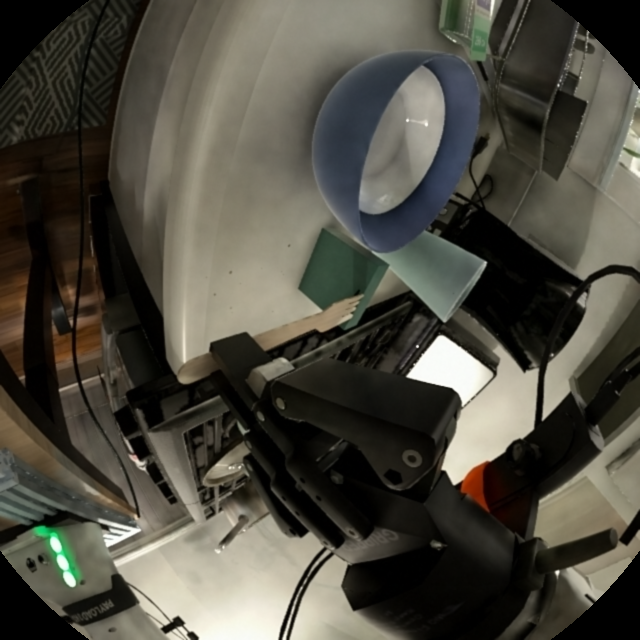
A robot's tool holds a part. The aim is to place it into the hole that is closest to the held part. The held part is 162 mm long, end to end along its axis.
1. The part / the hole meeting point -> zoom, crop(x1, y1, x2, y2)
crop(270, 260, 410, 400)
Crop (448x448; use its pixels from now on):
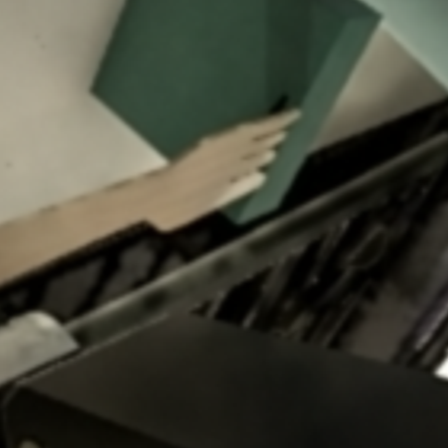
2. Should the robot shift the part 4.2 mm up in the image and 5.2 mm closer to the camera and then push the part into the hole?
No. That move goes the wrong way. Tilt the part's rear end 2° farther from the camera, pivoting on its leading end. Shift the part 4.2 mm up in the image and 5.2 mm farther from the camera. Then slide it straight in.
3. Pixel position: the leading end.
(278,145)
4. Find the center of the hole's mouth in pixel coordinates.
(262,134)
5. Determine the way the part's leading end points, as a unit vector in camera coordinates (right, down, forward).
[0.61, -0.24, 0.75]
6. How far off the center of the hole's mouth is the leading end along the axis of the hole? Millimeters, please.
1.8 mm
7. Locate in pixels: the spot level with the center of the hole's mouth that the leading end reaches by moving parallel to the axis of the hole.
(282,144)
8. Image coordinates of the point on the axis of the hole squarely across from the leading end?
(259,135)
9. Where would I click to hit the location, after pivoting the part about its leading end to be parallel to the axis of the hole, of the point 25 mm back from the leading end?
(224,163)
